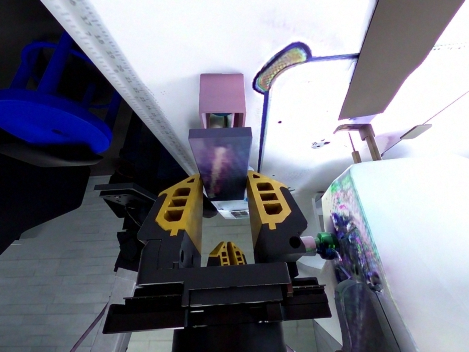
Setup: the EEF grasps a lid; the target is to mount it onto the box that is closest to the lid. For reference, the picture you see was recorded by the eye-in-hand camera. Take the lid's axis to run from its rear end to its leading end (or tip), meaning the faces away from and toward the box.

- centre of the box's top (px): [224, 146]
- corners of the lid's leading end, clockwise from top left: [188, 129], [251, 126], [243, 193], [208, 194]
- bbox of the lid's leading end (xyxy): [188, 126, 251, 194]
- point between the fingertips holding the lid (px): [224, 176]
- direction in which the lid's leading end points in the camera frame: [-0.05, -0.88, 0.48]
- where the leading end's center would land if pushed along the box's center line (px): [223, 140]
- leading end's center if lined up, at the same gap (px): [224, 175]
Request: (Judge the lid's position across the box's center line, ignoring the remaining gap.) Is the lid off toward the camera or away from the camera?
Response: toward the camera
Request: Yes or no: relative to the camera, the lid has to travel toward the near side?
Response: No
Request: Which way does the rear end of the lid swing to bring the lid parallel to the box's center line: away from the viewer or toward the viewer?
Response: away
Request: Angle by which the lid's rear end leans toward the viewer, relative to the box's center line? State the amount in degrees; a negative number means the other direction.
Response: 7
